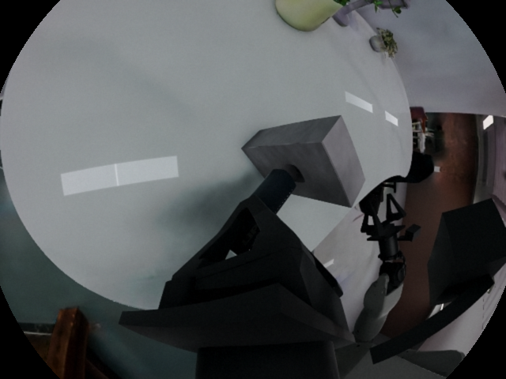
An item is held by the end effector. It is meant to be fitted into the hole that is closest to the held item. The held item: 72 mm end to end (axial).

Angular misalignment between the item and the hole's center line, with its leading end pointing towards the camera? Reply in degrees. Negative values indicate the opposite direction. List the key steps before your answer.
If it were straight, the item would be seen about 65° from end-on
It's seen about 61° from end-on
Its back end leans 65 - 61 = 4° nearer to the camera, so its leading end points further from the camera
So: -4

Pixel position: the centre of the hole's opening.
(293, 173)

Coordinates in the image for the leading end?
(284, 178)

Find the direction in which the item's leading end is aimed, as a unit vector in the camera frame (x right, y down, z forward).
[0.60, -0.72, 0.35]

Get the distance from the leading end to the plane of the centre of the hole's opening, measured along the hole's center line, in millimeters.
11.1

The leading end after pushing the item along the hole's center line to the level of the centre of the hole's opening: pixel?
(292, 169)

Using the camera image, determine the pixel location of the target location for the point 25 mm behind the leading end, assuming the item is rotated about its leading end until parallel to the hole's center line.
(266, 200)
